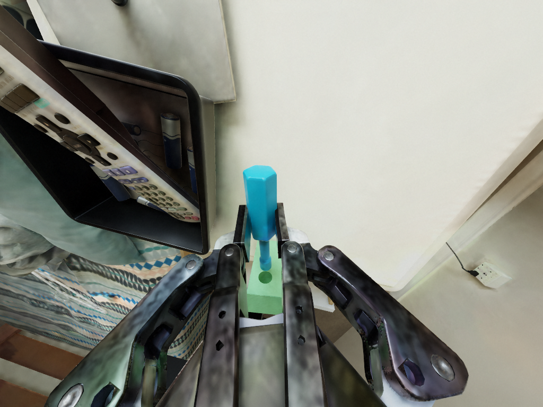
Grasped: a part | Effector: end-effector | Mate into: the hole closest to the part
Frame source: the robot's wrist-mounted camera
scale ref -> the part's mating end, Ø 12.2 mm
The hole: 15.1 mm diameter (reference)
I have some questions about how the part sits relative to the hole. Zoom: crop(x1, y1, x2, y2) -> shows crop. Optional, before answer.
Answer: crop(200, 220, 300, 320)
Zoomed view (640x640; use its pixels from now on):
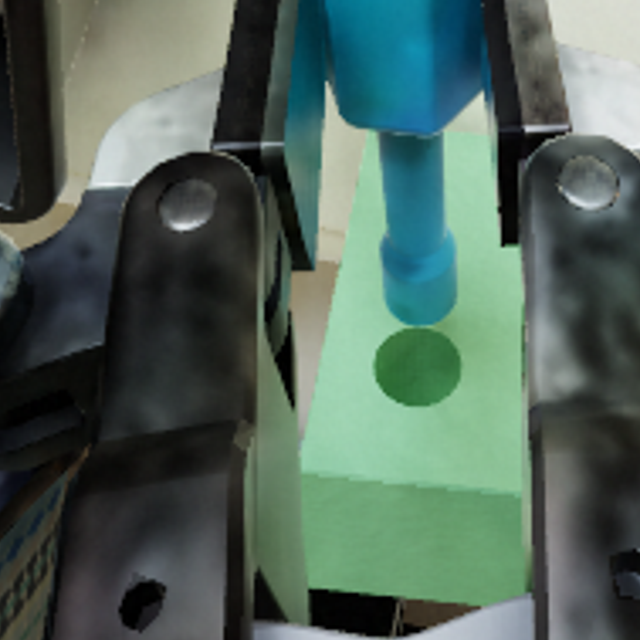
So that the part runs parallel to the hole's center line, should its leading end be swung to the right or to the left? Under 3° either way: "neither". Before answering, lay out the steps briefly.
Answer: Leading end at [421, 293]
50 mm back along its center line: [409, 85]
If it were straight, that would be at [435, 52]
The difference has a component of 23.4 px to the left
At about 7.35 px/mm, that's 23.4 / 7.35 = 3.2 mm
Its tail end leans asin(3.2 / 50) = 4° that way, so its leading end points to the right
Final answer: Left
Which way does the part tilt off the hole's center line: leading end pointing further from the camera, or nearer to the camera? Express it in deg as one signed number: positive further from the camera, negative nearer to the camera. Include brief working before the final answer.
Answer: If it were straight, the part would be seen about 38° from end-on
It's seen about 31° from end-on
Its tail end leans 38 - 31 = 7° nearer to the camera, so its leading end points further from the camera
Final answer: 7
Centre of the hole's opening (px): [417, 365]
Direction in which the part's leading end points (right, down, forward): [0.01, 0.79, 0.61]
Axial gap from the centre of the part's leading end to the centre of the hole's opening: 16.4 mm
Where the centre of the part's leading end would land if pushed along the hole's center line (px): [417, 356]
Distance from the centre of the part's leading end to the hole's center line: 1.7 mm
